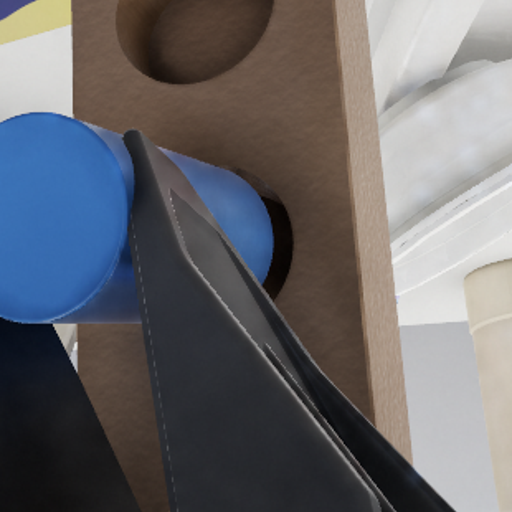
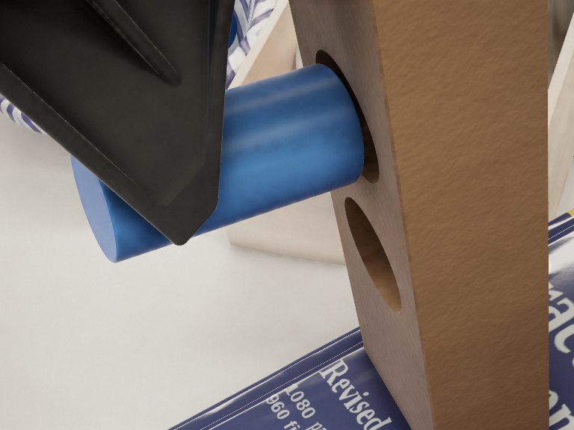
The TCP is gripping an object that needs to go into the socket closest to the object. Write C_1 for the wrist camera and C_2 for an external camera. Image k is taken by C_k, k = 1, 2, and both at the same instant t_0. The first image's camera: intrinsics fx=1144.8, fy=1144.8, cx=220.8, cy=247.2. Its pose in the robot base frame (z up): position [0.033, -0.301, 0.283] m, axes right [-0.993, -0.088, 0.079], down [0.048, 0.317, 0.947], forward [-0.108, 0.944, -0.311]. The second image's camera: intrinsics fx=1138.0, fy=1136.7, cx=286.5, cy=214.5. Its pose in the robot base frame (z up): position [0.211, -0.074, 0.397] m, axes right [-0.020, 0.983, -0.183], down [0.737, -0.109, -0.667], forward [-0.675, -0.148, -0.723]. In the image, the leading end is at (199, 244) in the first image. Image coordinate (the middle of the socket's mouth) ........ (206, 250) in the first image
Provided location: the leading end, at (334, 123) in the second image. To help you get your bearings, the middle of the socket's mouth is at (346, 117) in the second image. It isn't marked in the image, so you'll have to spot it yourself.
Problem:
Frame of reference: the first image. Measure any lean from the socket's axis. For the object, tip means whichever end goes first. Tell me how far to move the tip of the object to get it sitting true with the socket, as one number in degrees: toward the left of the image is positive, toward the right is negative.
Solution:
4°
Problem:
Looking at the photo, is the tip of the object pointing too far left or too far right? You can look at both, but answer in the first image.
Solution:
It's pointing too far right.
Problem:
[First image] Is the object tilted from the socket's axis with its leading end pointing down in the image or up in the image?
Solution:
Up
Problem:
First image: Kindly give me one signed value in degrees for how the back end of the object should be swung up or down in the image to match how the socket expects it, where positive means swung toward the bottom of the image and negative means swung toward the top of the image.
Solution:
-12°
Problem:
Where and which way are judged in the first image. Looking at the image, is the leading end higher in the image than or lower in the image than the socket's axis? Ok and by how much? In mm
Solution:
0.3 mm higher
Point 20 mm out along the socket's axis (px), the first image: (167, 219)
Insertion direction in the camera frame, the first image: [0.32, 0.27, 0.91]
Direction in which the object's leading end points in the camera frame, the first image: [0.37, 0.06, 0.93]
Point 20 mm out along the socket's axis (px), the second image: (269, 150)
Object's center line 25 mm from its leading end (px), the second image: (237, 154)
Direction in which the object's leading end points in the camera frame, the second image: [0.89, -0.30, 0.33]
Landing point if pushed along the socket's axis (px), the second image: (346, 118)
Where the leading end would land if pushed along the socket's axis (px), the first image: (205, 249)
